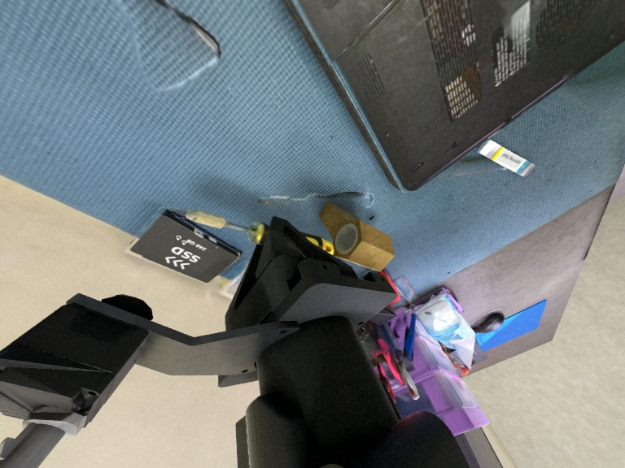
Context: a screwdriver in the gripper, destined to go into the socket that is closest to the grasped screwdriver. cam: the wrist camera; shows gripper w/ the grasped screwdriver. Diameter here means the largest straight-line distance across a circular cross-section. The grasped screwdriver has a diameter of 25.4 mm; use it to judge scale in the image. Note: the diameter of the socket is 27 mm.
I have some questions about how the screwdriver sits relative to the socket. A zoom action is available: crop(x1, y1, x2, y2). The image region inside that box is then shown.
crop(270, 200, 380, 310)
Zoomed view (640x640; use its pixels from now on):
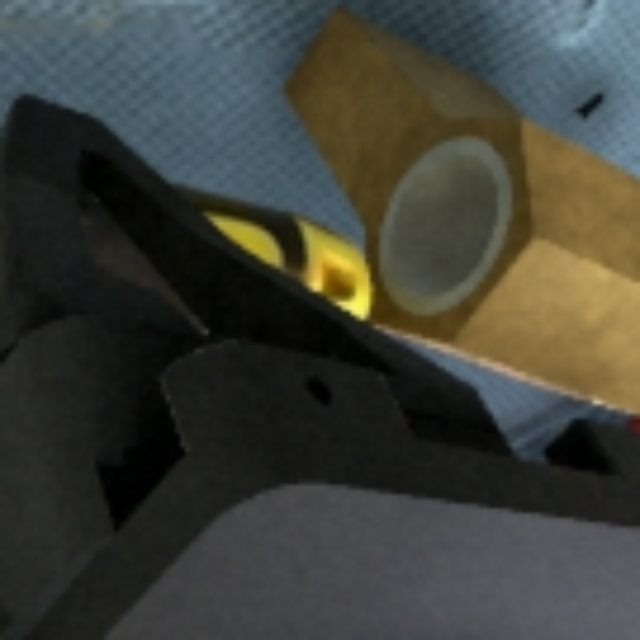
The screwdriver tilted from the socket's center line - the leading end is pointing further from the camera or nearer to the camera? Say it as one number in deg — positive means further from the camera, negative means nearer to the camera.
+6
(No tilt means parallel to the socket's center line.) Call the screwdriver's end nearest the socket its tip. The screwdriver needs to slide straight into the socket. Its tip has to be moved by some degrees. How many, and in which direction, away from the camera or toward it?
6 degrees, toward the camera.
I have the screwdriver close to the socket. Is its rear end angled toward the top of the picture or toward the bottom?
Bottom
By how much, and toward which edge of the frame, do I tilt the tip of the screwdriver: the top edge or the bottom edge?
4° toward the bottom edge
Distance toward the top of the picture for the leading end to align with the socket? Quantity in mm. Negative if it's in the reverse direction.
+18.5
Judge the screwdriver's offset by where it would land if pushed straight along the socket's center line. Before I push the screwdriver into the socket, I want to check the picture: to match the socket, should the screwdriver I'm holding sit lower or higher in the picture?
higher
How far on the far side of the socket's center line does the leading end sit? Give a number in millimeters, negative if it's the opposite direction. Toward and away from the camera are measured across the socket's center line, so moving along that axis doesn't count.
+13.0
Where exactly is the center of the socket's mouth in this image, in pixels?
(441, 224)
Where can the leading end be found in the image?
(348, 299)
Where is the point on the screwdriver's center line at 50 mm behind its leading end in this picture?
(117, 241)
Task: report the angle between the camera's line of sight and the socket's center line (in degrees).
51°
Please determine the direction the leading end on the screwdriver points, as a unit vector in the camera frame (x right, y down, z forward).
[0.78, 0.23, 0.58]
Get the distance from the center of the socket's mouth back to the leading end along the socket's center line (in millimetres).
2.8 mm
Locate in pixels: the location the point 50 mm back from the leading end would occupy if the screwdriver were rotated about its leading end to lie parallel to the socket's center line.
(111, 211)
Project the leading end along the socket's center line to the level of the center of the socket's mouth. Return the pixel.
(360, 303)
